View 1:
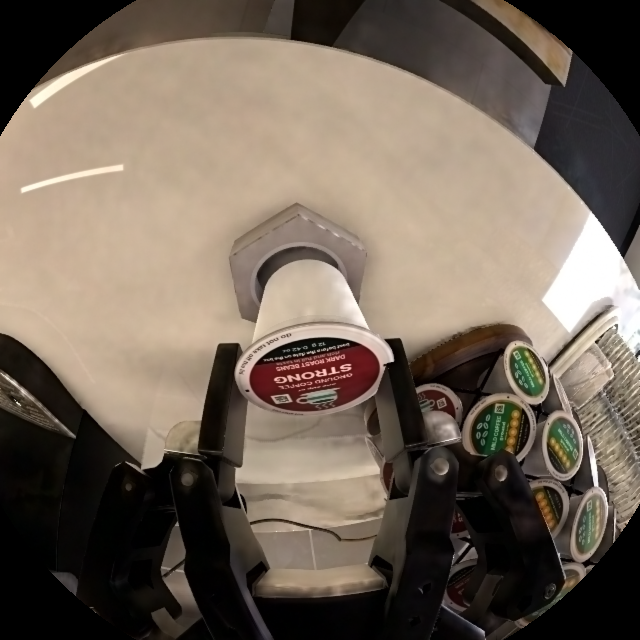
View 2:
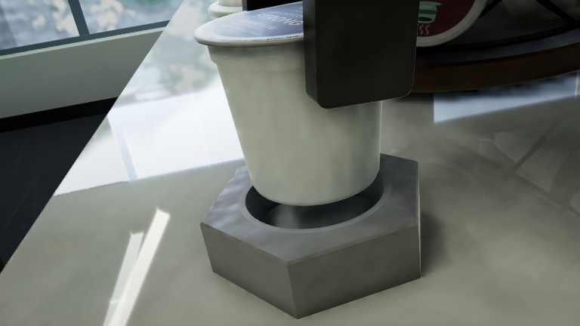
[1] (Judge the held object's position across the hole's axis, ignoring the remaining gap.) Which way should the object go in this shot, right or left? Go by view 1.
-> It should go left.
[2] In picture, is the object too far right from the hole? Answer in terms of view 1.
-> Yes
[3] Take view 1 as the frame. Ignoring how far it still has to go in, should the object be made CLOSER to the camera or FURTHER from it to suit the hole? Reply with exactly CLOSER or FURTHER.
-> CLOSER
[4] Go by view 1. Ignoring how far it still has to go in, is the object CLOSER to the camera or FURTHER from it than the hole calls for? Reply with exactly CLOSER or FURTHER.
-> FURTHER
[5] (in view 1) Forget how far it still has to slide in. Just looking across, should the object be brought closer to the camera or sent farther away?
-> closer
